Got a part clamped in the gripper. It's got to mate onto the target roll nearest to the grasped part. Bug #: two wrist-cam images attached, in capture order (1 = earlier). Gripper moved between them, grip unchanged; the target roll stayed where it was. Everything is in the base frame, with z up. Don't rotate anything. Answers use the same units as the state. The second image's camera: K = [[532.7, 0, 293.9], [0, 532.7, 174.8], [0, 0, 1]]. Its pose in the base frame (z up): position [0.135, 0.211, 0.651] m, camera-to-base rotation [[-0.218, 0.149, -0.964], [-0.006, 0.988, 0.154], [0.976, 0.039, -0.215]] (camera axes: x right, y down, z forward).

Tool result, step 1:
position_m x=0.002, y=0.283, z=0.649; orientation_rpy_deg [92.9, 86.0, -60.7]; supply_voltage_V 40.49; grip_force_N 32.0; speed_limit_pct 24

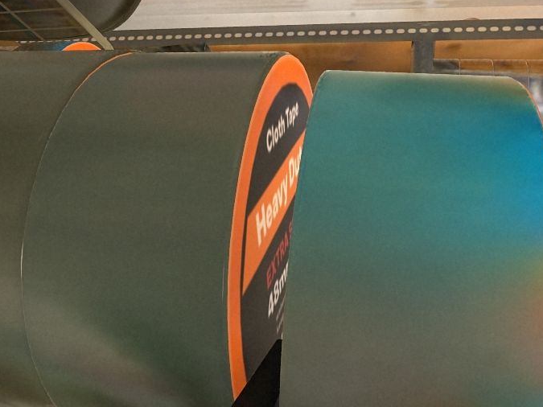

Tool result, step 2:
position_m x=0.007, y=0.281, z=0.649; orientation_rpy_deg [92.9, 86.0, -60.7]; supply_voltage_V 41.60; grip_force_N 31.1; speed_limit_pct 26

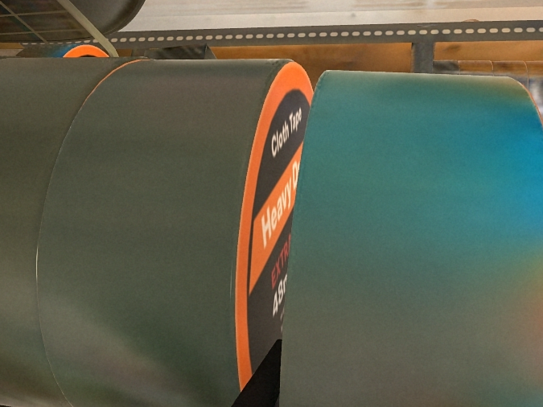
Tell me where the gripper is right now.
x=0.007, y=0.281, z=0.649

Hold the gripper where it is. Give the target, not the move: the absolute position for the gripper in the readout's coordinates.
x=0.007, y=0.281, z=0.649
